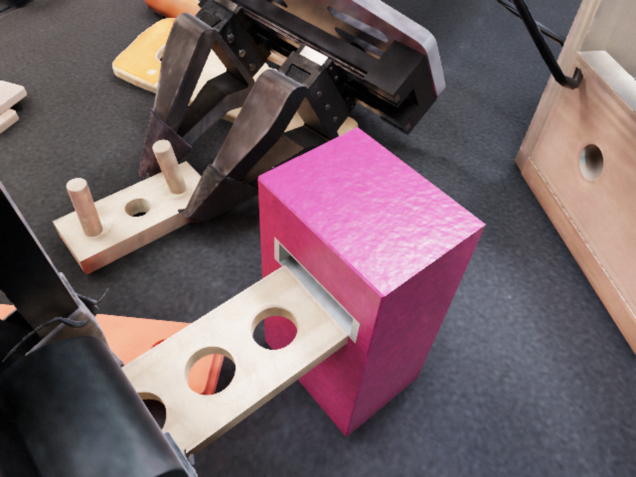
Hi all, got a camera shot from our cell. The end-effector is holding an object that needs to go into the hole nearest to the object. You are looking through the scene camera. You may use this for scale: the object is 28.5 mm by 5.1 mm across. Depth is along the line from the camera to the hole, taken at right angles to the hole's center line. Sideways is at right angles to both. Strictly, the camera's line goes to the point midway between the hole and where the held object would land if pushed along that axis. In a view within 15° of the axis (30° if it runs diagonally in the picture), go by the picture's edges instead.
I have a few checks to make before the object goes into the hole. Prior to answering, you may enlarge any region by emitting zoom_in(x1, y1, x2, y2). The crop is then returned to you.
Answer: zoom_in(110, 167, 420, 477)
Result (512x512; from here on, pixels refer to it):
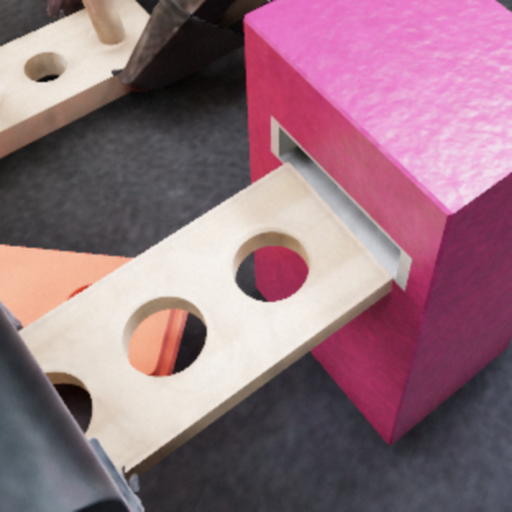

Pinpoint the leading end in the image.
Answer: [339, 223]

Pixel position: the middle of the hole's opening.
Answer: [335, 200]

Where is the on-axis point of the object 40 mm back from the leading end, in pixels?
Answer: [134, 363]

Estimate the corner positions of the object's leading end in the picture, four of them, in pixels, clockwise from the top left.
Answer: [289, 160], [393, 277], [391, 291], [291, 175]

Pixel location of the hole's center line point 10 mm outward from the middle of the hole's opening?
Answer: [289, 230]

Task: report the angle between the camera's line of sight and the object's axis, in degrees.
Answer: 72.7°

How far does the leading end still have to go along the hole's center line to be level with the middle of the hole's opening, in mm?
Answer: 2 mm

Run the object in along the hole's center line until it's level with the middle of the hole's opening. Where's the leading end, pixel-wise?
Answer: [348, 217]

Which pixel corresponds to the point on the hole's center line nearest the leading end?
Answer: [326, 206]

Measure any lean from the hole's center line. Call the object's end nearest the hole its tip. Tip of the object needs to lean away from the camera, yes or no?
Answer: Yes

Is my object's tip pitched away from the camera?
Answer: No.

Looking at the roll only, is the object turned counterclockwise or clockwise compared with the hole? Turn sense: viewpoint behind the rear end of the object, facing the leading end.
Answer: Clockwise

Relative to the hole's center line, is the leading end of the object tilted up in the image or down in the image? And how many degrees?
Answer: Up, 0.7°

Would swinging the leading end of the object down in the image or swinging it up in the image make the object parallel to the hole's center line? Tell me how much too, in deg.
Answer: Down, 0.7°

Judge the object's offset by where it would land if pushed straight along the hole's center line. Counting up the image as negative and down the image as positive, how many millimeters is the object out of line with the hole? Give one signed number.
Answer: +4 mm
